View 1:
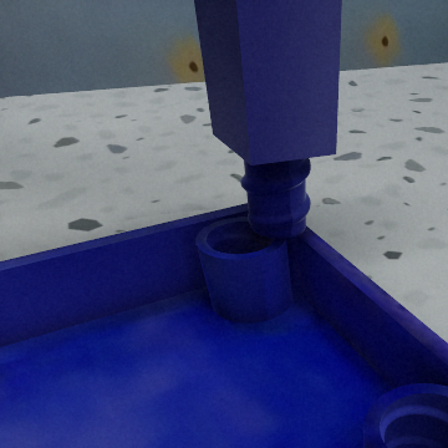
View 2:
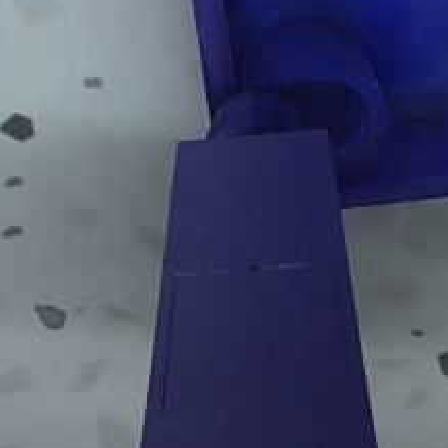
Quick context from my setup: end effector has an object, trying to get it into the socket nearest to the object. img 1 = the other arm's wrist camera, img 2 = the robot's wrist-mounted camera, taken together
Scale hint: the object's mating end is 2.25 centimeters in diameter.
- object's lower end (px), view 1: (278, 226)
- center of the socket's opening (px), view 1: (241, 237)
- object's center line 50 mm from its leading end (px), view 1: (267, 41)
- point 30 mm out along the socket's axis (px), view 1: (223, 138)
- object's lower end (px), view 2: (258, 126)
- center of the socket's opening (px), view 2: (318, 125)
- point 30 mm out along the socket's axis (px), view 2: (338, 208)
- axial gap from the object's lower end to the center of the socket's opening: 1.6 mm
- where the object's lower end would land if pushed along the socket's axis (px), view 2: (257, 122)
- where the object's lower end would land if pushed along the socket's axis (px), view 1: (278, 230)
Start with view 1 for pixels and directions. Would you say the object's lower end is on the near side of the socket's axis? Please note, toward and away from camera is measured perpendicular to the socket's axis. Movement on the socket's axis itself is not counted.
no
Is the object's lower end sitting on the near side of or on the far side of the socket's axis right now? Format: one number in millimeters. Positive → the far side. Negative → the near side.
2.5
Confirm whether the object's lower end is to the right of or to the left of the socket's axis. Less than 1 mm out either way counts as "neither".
right
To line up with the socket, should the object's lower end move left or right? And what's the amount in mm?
left, 13.9 mm
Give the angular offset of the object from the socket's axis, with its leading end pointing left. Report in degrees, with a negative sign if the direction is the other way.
4
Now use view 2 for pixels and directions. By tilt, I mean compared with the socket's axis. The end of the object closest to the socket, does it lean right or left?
It leans right.
